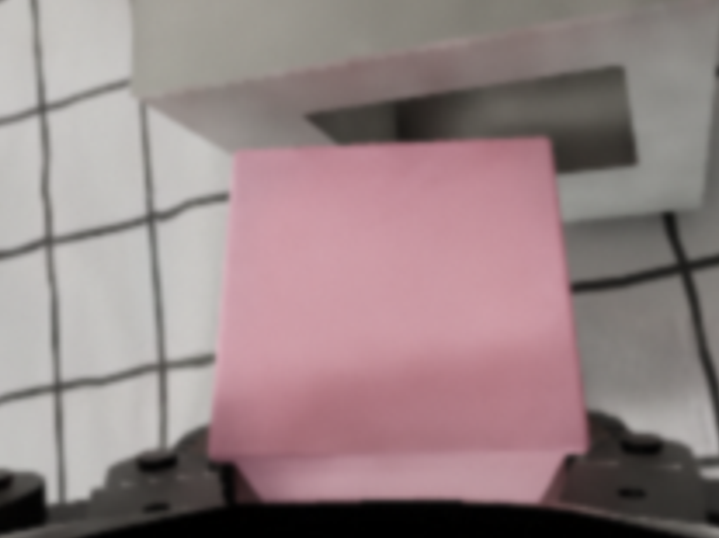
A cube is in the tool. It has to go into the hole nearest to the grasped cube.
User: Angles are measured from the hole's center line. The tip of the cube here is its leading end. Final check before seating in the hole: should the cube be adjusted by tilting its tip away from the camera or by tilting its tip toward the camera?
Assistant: It should be adjusted by tilting its tip 17° toward the camera.
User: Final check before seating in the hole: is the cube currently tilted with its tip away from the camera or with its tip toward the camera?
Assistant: It is tilted with its tip 17° away from the camera.
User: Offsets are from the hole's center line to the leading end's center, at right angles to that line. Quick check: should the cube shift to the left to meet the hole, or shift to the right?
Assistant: It should shift to the right.
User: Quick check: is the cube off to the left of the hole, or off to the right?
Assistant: It's off to the left.
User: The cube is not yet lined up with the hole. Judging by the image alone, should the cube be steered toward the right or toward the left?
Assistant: Toward the right
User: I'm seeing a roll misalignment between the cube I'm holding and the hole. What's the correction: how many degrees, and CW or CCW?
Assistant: 17° CCW
